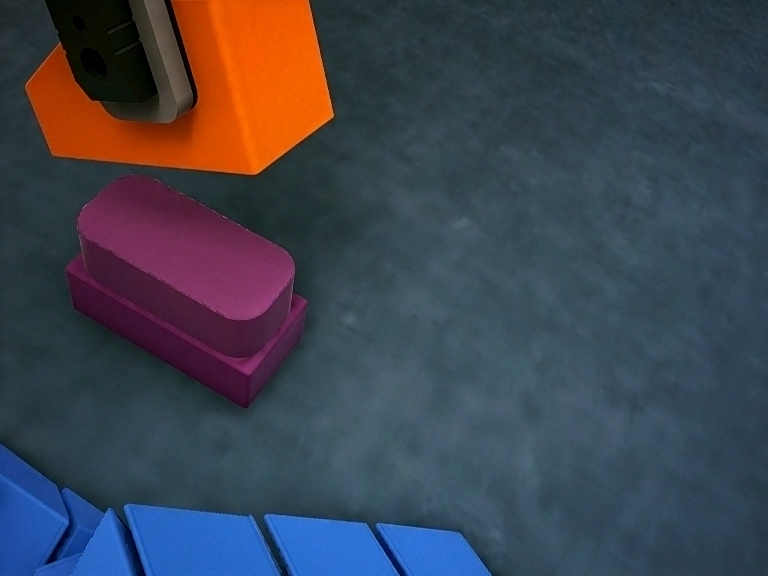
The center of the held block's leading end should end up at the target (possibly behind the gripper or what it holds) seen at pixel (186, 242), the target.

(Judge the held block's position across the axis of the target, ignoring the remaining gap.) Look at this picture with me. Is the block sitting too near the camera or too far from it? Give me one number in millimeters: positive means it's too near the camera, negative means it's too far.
+1.3 mm

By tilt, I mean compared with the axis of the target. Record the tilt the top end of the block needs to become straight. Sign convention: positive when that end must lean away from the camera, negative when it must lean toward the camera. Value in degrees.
-24°

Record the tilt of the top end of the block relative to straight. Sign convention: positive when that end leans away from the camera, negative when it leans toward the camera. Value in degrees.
24°

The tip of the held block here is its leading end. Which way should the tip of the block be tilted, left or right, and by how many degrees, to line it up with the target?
Left, 15 degrees

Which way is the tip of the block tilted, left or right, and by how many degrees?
Right, 15 degrees

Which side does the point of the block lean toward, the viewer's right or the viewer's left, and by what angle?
The viewer's right, 15°

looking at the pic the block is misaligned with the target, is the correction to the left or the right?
to the left

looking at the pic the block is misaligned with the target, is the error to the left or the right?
to the right
